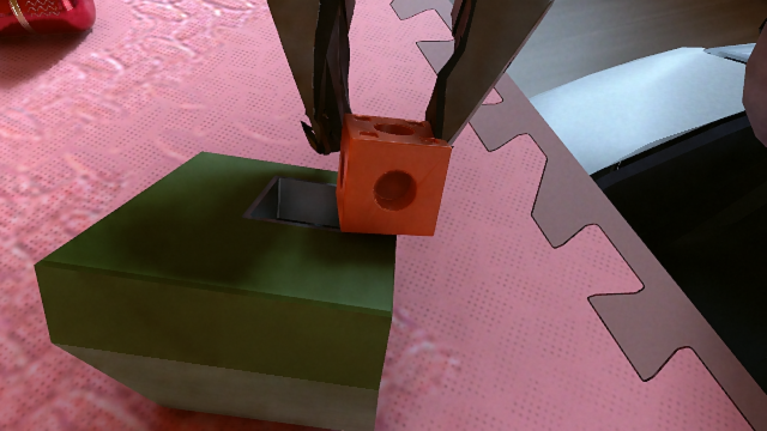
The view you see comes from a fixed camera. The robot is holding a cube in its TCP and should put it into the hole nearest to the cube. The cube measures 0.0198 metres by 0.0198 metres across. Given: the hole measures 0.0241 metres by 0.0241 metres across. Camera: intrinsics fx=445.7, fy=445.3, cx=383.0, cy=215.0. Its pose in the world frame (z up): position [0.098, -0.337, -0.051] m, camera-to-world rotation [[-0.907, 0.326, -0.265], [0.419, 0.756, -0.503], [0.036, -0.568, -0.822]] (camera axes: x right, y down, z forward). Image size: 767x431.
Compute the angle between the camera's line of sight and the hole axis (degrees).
66°
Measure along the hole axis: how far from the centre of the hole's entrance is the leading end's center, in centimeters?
0.2 cm
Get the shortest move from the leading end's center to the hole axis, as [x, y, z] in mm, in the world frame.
[11.1, -12.8, -2.1]
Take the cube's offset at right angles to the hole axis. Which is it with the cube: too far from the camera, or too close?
Too close to the camera, 7 mm.
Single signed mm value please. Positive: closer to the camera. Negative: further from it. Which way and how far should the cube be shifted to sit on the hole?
-7
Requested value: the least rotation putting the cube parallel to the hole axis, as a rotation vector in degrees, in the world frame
[0, 0, 0]
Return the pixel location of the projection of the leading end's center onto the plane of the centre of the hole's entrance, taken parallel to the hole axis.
x=380, y=222
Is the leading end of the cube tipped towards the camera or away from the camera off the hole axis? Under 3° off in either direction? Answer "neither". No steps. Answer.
neither
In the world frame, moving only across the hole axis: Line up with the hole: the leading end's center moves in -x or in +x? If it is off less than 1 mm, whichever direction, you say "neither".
+x
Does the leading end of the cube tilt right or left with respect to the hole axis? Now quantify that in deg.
0°
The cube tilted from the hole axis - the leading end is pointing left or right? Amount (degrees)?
0°
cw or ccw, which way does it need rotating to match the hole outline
cw
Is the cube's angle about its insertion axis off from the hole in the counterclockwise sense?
Yes.
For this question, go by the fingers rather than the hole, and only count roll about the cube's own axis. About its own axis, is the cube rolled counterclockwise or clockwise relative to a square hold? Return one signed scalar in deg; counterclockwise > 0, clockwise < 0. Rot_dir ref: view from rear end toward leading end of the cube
11
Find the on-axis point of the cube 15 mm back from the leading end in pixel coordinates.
x=390, y=150
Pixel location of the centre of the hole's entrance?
x=315, y=202
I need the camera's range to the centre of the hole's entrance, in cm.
10.8 cm
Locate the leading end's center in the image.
x=381, y=214
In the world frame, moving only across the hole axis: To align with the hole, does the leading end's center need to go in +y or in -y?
-y
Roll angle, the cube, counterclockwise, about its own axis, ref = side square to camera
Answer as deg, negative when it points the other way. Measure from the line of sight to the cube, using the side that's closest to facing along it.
12
